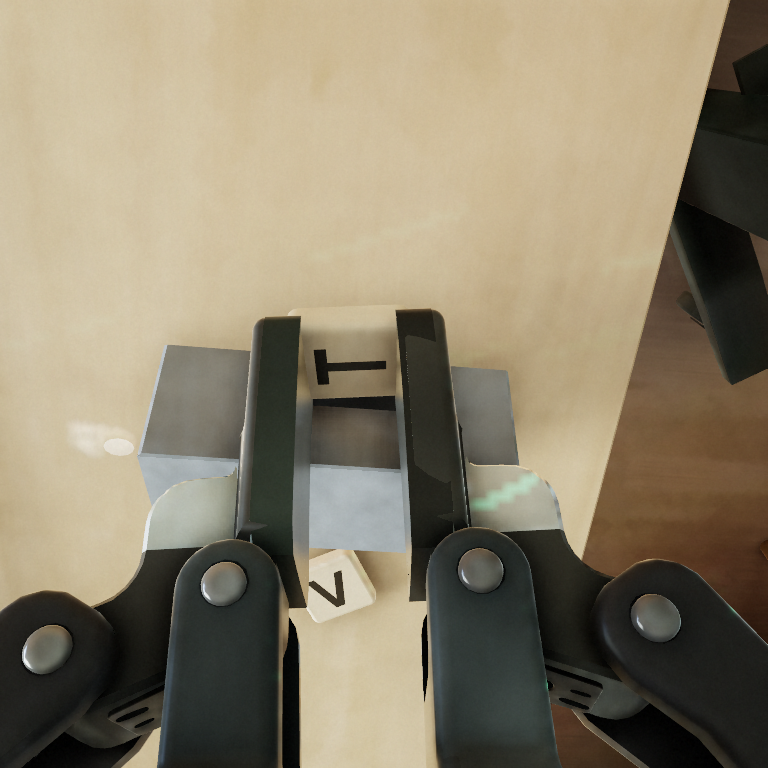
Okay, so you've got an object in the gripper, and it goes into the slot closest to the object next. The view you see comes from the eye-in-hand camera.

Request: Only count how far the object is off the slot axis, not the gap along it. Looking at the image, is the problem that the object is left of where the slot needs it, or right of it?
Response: It's right of it.
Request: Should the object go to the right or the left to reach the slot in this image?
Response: The left
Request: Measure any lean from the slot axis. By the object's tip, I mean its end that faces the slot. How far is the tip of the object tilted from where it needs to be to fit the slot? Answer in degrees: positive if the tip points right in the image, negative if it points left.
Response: +7°
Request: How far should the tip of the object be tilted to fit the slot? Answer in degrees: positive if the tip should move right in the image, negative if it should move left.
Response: -7°
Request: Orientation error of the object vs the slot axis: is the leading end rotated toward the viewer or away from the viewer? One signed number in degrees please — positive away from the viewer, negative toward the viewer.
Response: 1
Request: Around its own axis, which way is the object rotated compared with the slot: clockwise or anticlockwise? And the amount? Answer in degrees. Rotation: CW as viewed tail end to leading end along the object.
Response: Anticlockwise, 3 deg
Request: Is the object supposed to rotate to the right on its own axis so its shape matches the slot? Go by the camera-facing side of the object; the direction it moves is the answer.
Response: No
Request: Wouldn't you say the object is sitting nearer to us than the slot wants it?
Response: Yes
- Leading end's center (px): (353, 389)
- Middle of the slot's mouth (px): (344, 391)
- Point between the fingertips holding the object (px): (351, 350)
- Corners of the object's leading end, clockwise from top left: (298, 382), (406, 378), (408, 397), (298, 402)
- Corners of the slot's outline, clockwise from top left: (286, 372), (403, 381), (403, 411), (283, 403)
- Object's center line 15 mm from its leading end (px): (349, 332)
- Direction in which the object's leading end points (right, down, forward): [0.00, 0.60, 0.80]
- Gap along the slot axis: 6.9 mm
